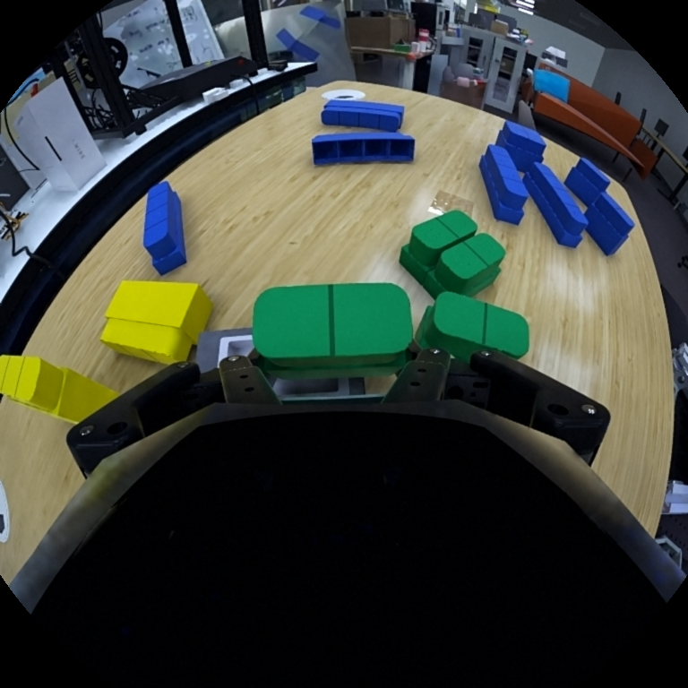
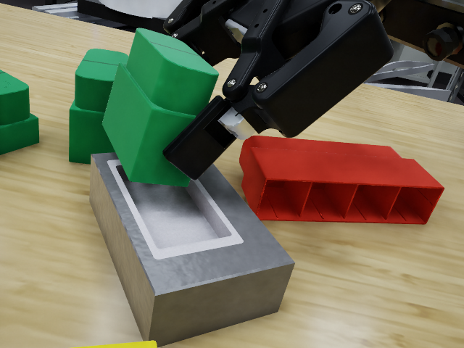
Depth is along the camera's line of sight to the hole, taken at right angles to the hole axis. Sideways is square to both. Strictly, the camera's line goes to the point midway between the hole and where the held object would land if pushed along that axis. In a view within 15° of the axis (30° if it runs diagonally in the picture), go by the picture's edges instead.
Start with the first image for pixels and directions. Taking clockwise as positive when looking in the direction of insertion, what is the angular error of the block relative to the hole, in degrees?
2°
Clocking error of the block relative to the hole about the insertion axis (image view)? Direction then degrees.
CW 2 deg
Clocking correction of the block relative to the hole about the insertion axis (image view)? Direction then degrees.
CCW 2 deg
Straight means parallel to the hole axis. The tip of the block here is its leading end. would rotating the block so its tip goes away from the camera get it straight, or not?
no
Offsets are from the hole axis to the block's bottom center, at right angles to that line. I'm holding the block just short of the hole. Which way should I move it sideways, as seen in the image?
Left.
